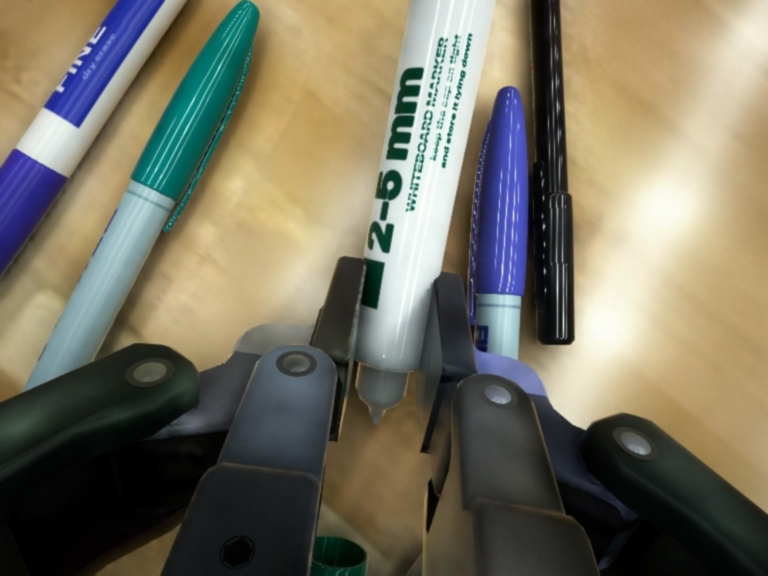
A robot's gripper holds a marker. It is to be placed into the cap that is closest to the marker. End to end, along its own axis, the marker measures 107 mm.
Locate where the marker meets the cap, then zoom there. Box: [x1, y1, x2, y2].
[90, 196, 470, 576]
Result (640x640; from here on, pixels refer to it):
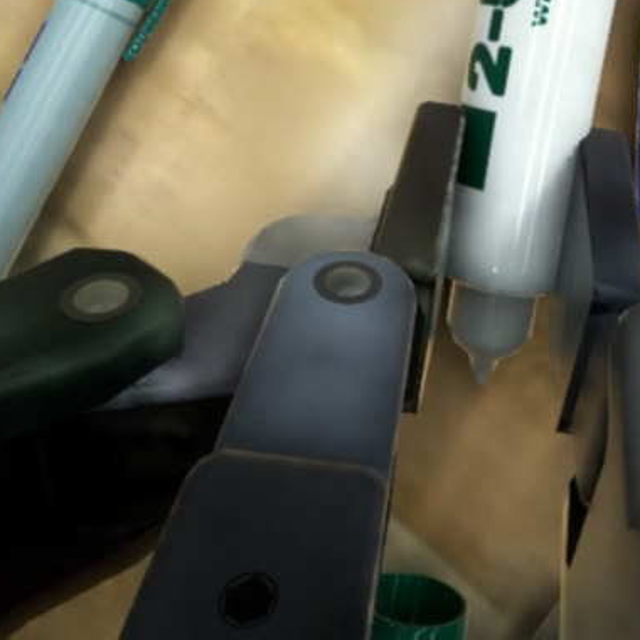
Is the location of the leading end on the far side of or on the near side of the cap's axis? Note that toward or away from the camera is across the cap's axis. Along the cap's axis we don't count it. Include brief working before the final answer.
Leading end at (479, 382), cap at (412, 598)
Gap along the axis ≈ 29.0 mm
Pushed straight in, it lands at (442, 595)
Its miss has a component of 8.7 px to the far side
Scale that way ≈ 3.55 px/mm
Offset = 8.7 / 3.55 = 2.5 mm
So: Far side
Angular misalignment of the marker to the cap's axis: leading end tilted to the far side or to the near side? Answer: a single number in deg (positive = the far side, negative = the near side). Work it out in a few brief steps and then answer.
If it were straight, the marker would be seen about 79° from end-on
It's seen about 67° from end-on
Its rear end leans 79 - 67 = 12° to the near side, so its leading end points to the far side
So: 12
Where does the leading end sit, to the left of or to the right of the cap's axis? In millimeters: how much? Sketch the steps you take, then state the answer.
Leading end at (479, 382), cap at (412, 598)
Gap along the axis ≈ 29.0 mm
Pushed straight in, it lands at (442, 595)
Its miss has a component of 28.9 px right
Scale that way ≈ 7.37 px/mm
Offset = 28.9 / 7.37 = 3.9 mm
So: Right, 3.9 mm
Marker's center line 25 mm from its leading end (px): (511, 210)
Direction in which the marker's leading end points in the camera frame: [-0.18, 0.98, 0.13]
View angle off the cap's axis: 65 degrees
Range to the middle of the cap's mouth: 12.2 cm
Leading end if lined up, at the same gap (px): (451, 381)
